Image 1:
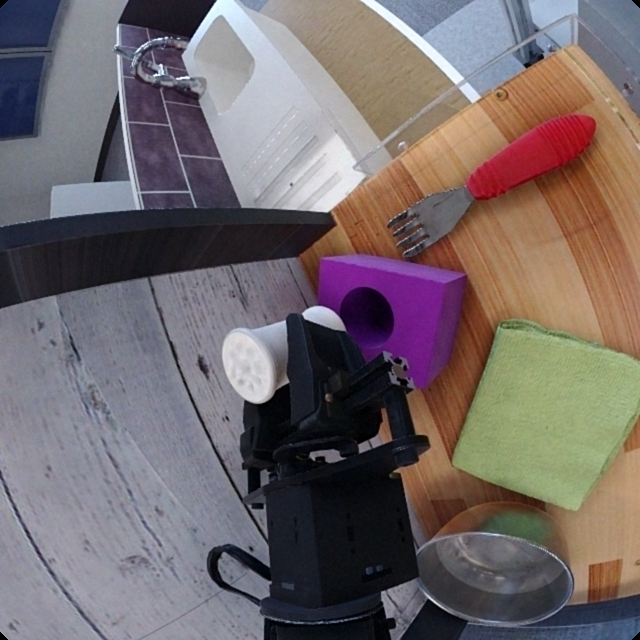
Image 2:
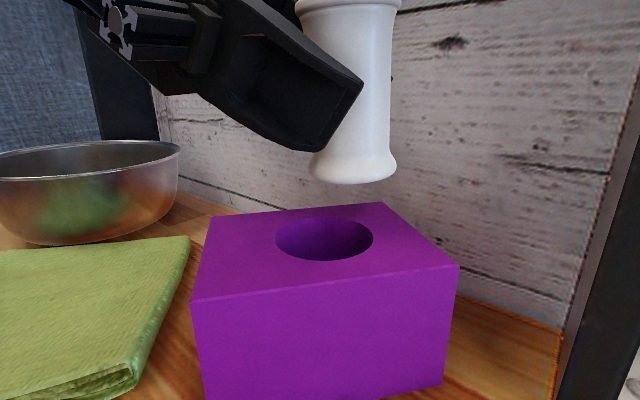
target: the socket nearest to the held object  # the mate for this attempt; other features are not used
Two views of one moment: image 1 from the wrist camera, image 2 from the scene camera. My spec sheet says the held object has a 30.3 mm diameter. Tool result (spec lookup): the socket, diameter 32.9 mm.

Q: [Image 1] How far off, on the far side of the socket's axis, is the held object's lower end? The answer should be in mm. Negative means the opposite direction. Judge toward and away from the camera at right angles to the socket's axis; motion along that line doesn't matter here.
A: 14.1
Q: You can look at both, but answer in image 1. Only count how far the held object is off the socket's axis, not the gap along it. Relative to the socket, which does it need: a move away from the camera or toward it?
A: toward
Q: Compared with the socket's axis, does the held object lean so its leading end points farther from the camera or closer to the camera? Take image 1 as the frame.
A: Farther
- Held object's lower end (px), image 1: [322, 335]
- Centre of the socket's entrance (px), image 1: [365, 318]
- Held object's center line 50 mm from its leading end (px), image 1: [245, 367]
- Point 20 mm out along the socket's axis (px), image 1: [342, 327]
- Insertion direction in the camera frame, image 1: [0.64, -0.22, 0.74]
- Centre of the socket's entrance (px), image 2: [323, 235]
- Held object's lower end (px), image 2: [351, 170]
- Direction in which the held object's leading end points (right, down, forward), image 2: [0.06, 0.93, 0.37]
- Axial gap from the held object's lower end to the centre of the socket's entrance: 19.6 mm
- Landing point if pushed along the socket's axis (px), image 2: [350, 223]
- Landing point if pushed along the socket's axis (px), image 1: [345, 326]
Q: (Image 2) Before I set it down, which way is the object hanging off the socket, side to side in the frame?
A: Right
